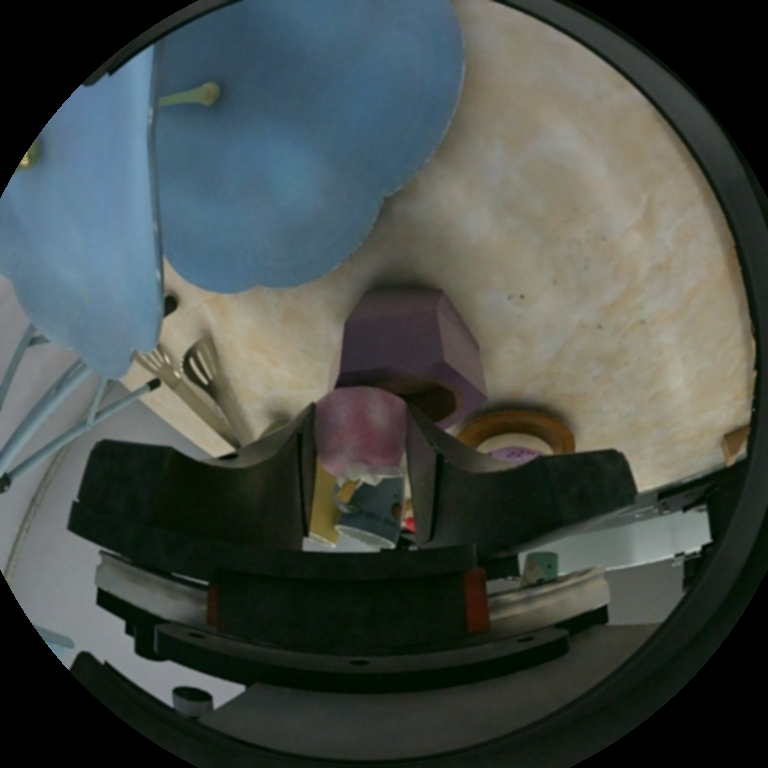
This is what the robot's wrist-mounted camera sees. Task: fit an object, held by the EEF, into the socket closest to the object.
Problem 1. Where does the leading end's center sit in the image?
x=361, y=413
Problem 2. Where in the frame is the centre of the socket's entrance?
x=404, y=408
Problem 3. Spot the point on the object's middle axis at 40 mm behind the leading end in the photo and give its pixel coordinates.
x=359, y=484
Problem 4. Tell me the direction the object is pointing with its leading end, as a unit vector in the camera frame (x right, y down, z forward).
[-0.02, -0.80, 0.59]
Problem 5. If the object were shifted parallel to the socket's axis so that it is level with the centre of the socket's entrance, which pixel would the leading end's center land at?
x=361, y=407
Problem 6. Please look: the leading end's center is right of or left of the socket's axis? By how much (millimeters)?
left, 23.7 mm
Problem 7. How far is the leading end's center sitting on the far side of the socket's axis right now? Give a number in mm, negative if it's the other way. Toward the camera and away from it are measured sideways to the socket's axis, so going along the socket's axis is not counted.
-0.8
